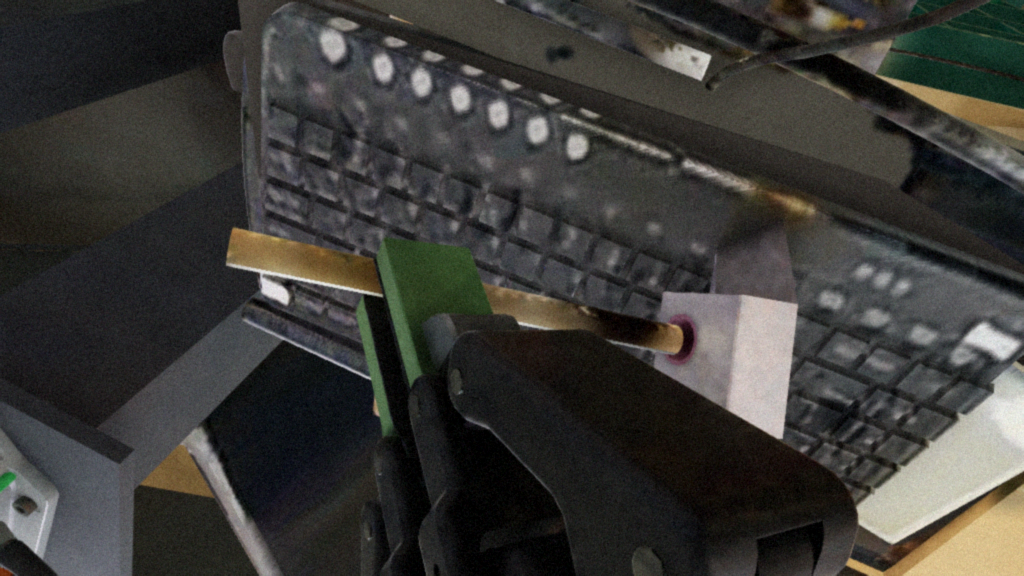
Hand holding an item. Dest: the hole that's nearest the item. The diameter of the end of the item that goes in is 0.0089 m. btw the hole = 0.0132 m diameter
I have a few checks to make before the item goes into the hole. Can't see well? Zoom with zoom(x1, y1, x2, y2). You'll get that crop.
zoom(570, 260, 740, 430)
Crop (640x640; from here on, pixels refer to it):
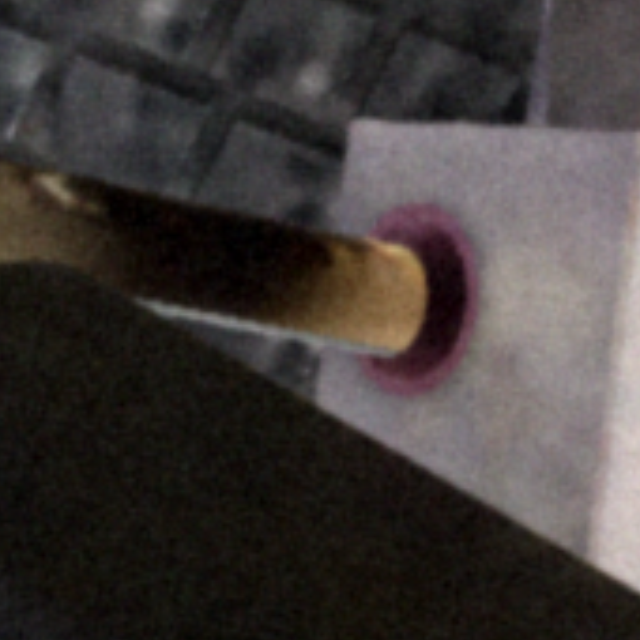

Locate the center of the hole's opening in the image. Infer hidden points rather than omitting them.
[410, 299]

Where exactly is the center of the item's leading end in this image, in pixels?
[393, 301]

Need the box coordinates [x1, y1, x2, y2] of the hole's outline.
[356, 218, 467, 381]

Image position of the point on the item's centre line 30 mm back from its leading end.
[66, 233]

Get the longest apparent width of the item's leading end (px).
112 px

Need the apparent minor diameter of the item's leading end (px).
68 px

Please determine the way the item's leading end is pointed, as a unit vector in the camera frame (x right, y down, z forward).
[0.91, 0.20, 0.36]

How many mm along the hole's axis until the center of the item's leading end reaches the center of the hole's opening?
4 mm

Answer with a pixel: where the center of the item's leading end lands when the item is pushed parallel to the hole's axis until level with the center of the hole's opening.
[433, 306]

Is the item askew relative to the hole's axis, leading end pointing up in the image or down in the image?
down

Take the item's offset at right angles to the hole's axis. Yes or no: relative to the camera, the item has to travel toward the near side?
No

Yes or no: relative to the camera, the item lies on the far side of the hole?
No

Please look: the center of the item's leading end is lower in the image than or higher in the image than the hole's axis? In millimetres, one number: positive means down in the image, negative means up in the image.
0

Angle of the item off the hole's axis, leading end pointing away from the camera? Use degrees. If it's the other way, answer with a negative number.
-3.4

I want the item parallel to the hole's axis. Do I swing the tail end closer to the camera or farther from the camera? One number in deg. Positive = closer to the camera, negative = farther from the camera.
3.4
